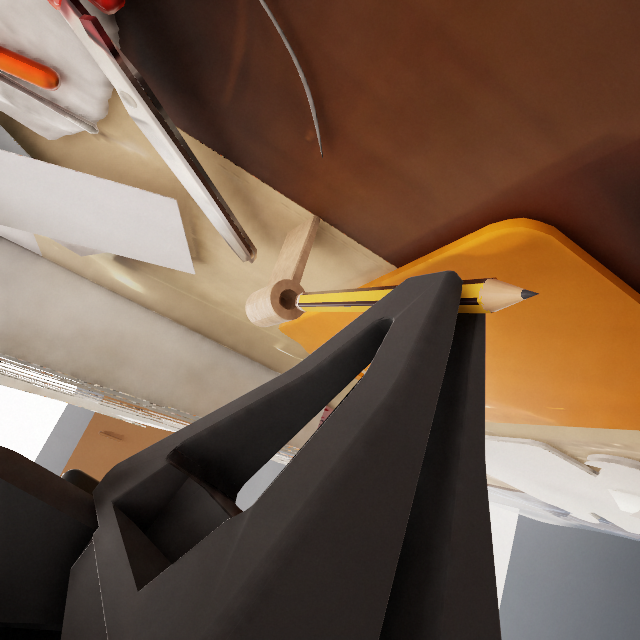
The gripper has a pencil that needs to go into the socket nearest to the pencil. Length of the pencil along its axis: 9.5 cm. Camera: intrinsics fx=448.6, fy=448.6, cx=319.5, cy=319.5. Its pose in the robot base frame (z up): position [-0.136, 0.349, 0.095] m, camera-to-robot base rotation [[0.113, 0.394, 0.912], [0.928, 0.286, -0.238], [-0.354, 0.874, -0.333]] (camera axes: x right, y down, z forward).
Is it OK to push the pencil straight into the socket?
Not yet. Tilt the pencil's rear end 7 degrees up in the image and 6 degrees farther from the camera, pivoting on its leading end. Move the pencil 2.4 mm up in the image. Then push it straight in.
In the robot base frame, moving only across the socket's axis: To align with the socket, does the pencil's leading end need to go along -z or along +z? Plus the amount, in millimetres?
1.6 mm -z
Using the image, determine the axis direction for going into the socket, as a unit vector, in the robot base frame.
[0.77, -0.64, 0.00]
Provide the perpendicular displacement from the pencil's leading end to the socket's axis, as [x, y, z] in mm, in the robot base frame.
[-1.1, -1.4, -1.6]
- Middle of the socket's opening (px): (289, 299)
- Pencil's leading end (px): (302, 301)
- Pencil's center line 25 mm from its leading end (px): (336, 300)
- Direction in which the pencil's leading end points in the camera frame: [-0.46, -0.02, 0.89]
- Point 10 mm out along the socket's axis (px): (301, 294)
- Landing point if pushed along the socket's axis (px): (291, 305)
